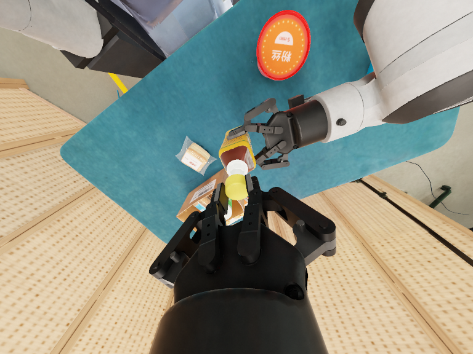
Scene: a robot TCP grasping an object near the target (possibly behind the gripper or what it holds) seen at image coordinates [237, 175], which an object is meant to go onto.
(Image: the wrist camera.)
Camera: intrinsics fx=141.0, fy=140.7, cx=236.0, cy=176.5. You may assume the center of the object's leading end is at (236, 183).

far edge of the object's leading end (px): (236, 191)
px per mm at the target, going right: 0.7
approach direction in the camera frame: [0.02, -0.50, 0.86]
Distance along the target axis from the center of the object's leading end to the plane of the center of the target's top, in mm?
Unclear from this far: about 6 to 27 mm. A closer look would settle it.
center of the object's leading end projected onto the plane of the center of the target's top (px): (237, 176)
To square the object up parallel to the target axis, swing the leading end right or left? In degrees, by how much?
right, 4°
